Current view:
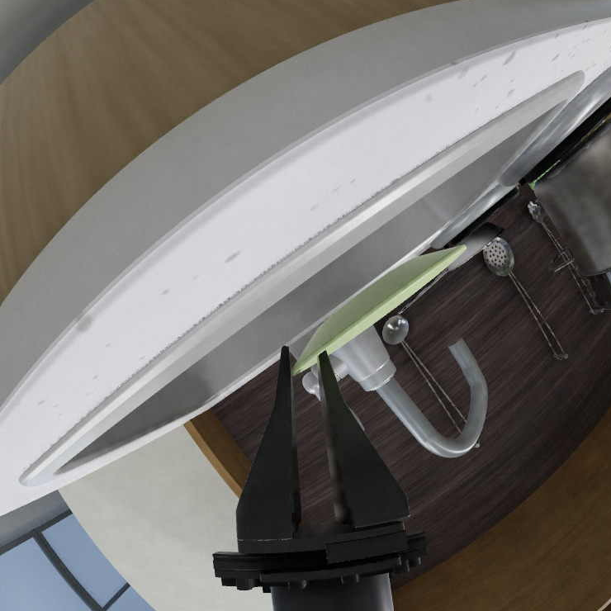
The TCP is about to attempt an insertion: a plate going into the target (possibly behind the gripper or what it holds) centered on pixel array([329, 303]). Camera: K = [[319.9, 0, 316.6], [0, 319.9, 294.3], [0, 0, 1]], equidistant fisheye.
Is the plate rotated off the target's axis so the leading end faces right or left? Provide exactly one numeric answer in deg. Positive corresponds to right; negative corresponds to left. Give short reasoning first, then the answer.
Leading end at (368, 296)
10 mm back along its center line: (380, 313)
If it were straight, that would be at (380, 313)
The difference has a component of 0.3 px left
At about 2.13 px/mm, that's 0.3 / 2.13 = 0.1 mm
Its back end leans asin(0.1 / 10) = 1° that way, so its leading end points right
Answer: 1
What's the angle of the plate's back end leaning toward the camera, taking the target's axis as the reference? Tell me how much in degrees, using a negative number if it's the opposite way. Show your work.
If it were straight, the plate would be seen about 88° from end-on
It's seen about 84° from end-on
Its back end leans 88 - 84 = 4° toward the camera, so its leading end points away from the camera
Answer: 4
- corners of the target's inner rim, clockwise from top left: (42, 482), (576, 92), (450, 225), (207, 403)
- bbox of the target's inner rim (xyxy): [42, 92, 576, 482]
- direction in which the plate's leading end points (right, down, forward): [-0.57, -0.80, 0.20]
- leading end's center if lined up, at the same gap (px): (339, 316)
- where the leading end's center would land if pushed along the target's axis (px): (358, 284)
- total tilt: 4°
